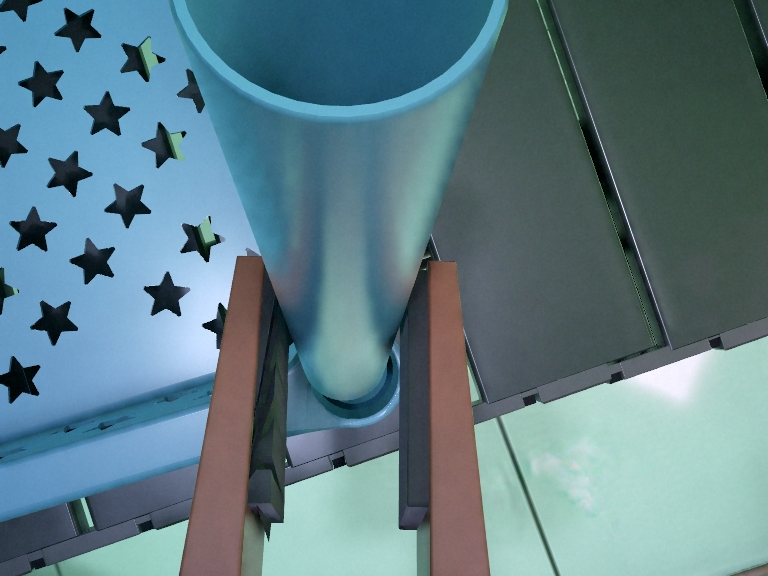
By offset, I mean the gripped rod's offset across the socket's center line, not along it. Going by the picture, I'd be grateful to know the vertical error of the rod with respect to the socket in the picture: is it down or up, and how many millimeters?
Up, 3.5 mm

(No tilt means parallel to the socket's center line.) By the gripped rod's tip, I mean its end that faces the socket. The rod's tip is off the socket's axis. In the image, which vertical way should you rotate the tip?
Up

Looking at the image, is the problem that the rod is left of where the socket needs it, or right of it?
It's left of it.

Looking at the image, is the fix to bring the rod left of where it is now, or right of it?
The fix is to bring it right.
